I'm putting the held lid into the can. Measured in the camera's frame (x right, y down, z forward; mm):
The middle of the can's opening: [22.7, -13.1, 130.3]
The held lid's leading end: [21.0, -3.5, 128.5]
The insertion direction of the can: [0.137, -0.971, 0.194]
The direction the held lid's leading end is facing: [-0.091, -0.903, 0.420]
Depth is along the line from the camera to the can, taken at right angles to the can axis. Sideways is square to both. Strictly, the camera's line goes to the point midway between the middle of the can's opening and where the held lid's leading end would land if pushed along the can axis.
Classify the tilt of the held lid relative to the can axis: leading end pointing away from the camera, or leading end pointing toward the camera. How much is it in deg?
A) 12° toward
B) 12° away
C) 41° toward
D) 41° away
B

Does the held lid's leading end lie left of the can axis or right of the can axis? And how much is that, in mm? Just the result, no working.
0.3 mm left

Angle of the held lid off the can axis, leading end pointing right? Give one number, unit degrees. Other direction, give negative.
-15
